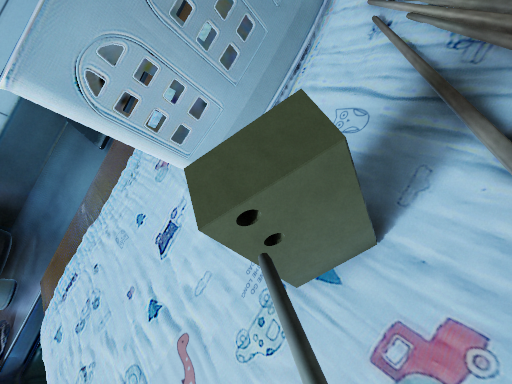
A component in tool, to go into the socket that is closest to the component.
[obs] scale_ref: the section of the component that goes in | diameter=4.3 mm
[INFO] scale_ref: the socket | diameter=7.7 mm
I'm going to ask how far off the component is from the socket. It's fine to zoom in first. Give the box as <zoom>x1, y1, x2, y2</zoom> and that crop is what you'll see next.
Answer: <zoom>150, 150, 350, 350</zoom>
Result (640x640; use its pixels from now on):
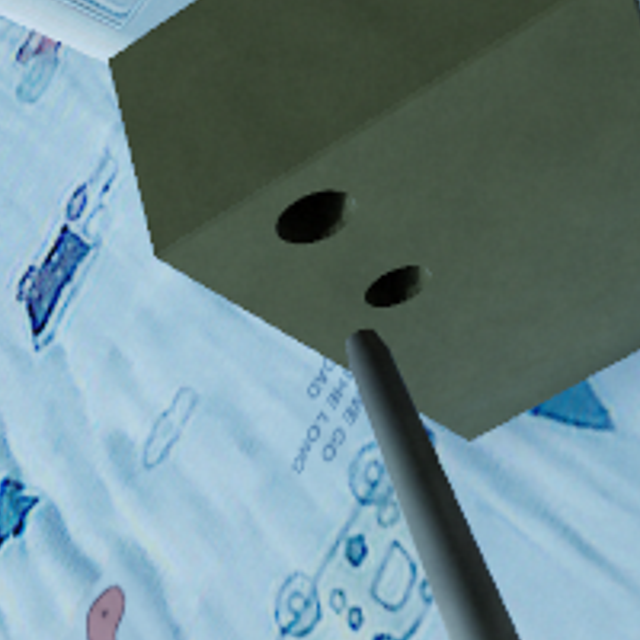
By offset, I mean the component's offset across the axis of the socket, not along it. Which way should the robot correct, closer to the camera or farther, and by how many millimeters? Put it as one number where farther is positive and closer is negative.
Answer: -0.8 mm
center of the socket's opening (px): (316, 218)
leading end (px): (361, 337)
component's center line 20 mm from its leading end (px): (461, 585)
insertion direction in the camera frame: [-0.32, -0.71, 0.62]
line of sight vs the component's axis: 61.4°
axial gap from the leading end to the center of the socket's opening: 12.2 mm
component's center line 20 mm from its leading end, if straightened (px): (460, 589)
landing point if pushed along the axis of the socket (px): (315, 223)
